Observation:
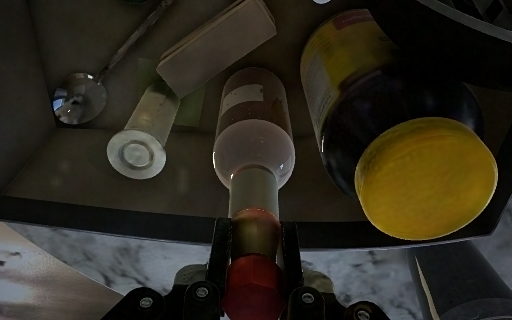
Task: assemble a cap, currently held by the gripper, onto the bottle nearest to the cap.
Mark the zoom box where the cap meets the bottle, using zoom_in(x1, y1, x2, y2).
zoom_in(200, 220, 300, 320)
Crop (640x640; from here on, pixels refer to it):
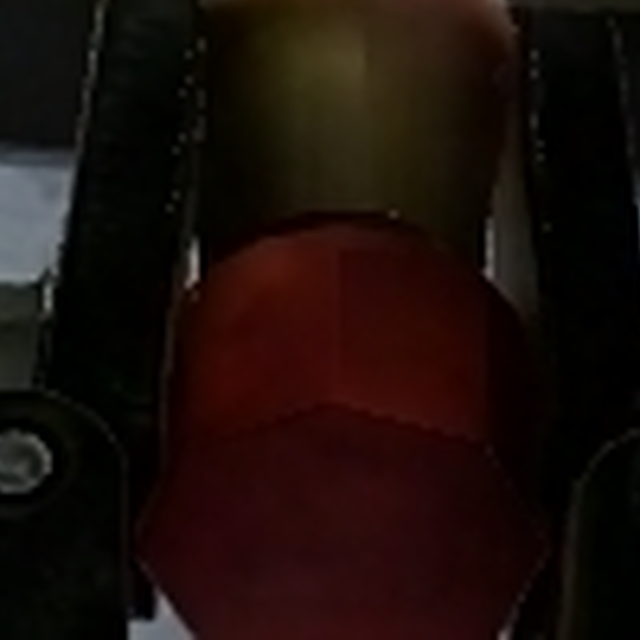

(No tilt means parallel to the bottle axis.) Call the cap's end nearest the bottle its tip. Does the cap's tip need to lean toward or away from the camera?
It needs to lean toward the camera.
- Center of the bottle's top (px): (341, 311)
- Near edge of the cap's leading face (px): (346, 225)
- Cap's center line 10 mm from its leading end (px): (343, 493)
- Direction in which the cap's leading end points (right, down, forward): [0.01, -0.48, 0.88]

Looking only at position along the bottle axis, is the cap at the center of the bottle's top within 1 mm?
No
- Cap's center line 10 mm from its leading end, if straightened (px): (344, 500)
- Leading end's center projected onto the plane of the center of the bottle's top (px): (345, 310)
